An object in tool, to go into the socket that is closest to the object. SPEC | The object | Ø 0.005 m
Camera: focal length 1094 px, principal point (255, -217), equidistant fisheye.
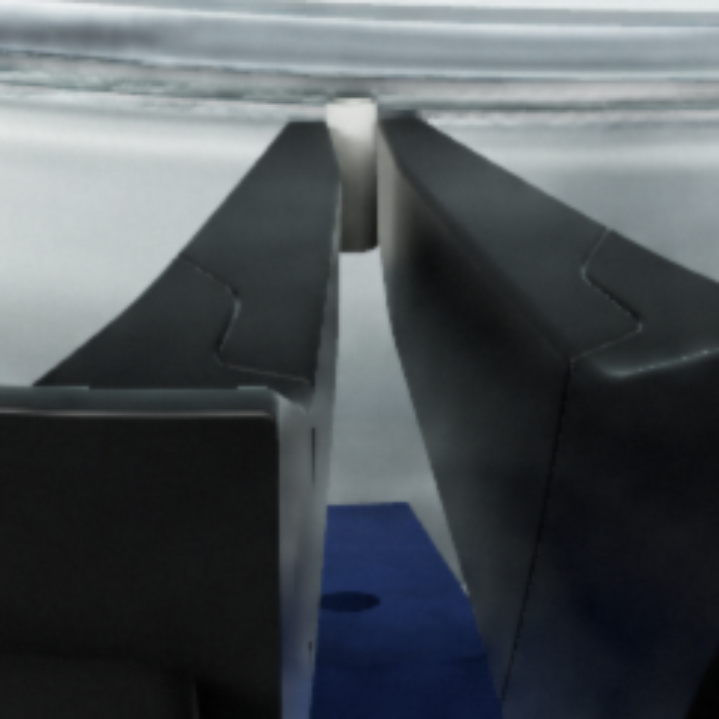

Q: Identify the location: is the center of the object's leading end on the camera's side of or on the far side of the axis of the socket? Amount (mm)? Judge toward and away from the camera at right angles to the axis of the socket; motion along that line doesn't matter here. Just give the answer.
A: 5 mm to the camera's side
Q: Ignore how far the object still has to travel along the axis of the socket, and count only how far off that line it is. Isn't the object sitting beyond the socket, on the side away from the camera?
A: No
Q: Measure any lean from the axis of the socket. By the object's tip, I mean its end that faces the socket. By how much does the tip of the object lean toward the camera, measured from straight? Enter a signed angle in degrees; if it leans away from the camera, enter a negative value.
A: -15.6°
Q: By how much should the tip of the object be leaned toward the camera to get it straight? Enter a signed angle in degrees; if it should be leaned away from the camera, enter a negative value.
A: 15.6°
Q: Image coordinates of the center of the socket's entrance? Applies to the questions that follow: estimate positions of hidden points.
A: (347, 601)
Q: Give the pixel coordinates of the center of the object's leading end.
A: (353, 246)
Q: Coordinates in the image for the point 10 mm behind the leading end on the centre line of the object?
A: (352, 151)
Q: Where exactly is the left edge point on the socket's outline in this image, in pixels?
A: (314, 601)
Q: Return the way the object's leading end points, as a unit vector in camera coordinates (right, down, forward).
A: [0.03, 0.99, -0.13]
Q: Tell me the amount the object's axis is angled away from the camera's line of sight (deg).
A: 72.9
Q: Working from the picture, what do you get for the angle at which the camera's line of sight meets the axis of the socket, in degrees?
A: 70.0
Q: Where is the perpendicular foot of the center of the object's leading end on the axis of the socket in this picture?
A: (347, 245)
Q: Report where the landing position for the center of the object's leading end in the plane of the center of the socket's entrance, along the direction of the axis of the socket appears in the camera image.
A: (353, 616)
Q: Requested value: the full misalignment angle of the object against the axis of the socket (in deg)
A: 15.6
